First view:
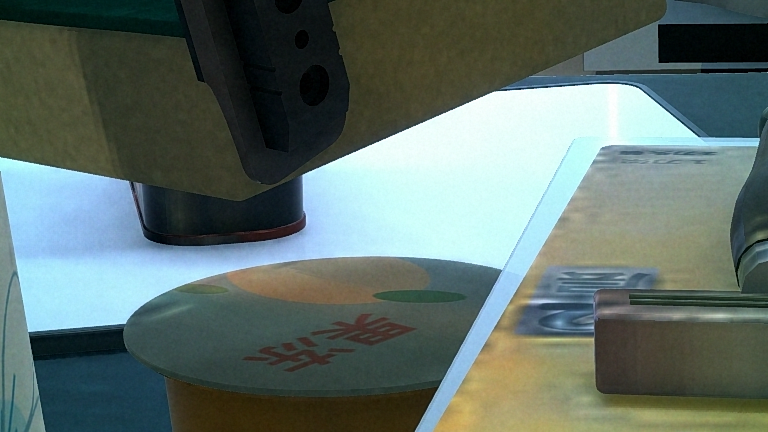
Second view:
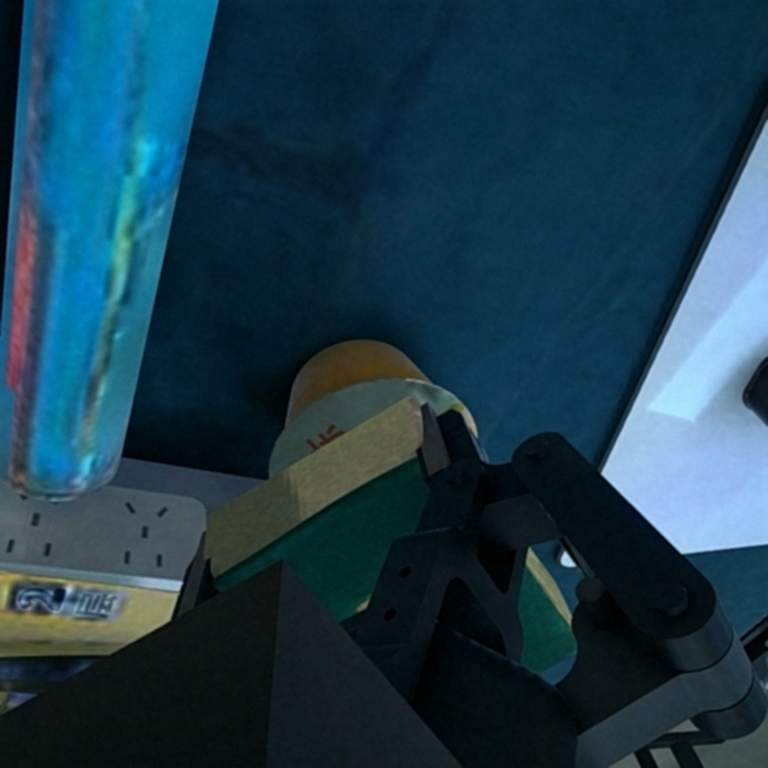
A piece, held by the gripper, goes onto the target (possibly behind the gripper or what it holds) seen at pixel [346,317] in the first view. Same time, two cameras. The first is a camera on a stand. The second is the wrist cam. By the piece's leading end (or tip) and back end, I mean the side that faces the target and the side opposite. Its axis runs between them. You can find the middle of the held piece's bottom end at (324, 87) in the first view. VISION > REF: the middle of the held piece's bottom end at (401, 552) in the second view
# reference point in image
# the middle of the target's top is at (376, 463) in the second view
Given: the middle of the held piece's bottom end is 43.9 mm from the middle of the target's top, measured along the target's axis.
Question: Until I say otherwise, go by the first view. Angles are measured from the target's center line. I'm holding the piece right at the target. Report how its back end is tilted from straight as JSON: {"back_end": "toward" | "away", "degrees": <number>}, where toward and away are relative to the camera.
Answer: {"back_end": "toward", "degrees": 3}
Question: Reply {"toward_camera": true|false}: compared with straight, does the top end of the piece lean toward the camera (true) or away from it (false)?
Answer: {"toward_camera": true}
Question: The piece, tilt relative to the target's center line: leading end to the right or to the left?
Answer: right
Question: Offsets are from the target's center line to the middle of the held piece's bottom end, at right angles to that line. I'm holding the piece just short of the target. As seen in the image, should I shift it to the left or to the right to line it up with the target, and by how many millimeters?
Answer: To the right, 2.0 mm
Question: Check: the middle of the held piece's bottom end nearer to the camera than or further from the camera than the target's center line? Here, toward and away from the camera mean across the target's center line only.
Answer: nearer
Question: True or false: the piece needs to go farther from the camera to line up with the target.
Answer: True
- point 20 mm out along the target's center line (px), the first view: (341, 213)
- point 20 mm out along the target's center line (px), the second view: (387, 502)
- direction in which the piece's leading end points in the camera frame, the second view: [-0.20, -0.54, 0.82]
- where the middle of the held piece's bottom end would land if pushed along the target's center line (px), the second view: (374, 459)
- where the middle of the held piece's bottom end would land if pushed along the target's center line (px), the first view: (335, 320)
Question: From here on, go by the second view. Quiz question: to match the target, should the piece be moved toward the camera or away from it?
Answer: Away from it
